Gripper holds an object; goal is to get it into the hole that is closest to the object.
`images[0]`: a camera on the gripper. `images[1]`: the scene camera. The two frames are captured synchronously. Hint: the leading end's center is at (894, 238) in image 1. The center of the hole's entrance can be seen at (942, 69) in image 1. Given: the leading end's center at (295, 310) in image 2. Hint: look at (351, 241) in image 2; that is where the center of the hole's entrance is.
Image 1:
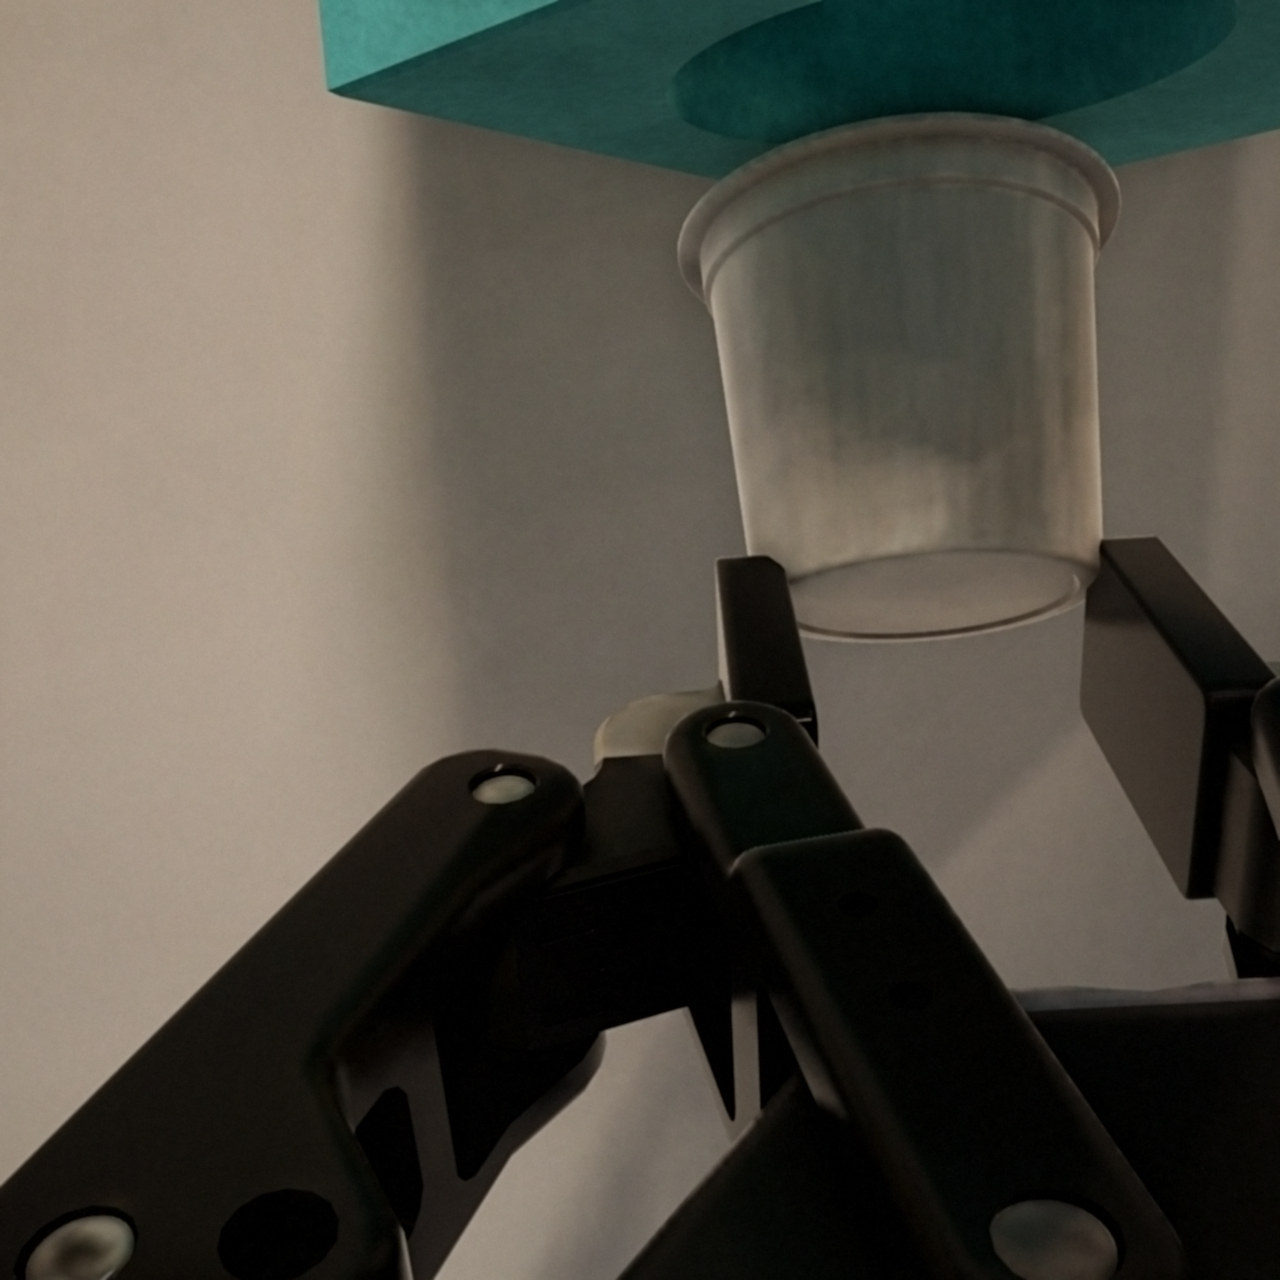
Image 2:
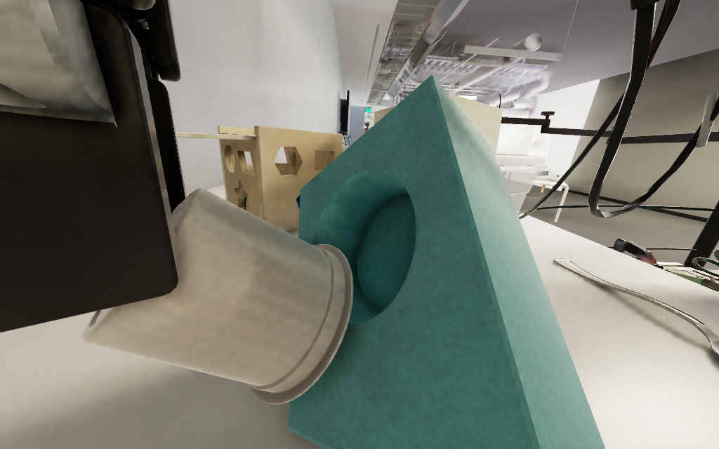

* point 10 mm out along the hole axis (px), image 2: (328, 235)
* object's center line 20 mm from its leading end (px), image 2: (242, 289)
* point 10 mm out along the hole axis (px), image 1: (949, 174)
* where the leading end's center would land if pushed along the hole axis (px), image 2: (322, 310)
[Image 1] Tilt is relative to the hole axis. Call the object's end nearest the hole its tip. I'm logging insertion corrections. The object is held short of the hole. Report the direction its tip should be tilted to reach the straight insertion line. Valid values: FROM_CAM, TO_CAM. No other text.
TO_CAM
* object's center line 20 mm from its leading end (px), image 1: (908, 397)
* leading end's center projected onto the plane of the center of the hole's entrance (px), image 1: (887, 145)
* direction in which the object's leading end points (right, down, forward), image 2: [0.61, 0.52, 0.60]
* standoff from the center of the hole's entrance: 10.6 mm
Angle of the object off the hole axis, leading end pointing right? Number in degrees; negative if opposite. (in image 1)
-1
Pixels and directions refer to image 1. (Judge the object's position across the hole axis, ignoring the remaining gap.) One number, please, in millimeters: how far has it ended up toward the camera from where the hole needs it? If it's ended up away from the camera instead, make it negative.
-27.6 mm
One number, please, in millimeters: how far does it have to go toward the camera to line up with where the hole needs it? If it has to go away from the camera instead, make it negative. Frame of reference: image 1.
+27.6 mm
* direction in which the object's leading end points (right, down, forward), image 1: [-0.04, -0.97, 0.25]
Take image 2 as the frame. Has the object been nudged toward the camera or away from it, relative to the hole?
Away from it
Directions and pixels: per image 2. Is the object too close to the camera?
No.
